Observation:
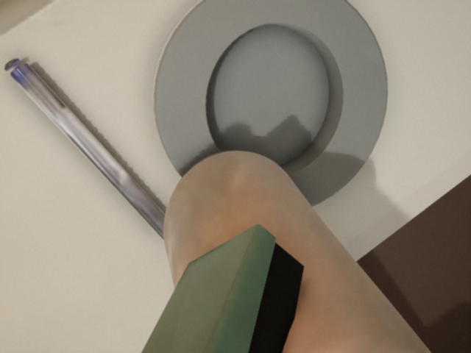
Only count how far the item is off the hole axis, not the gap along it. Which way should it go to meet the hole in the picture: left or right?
Right
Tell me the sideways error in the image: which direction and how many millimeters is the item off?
Left, 17.9 mm
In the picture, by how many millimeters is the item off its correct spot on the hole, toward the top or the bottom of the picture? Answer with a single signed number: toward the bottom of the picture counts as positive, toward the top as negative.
+43.1 mm
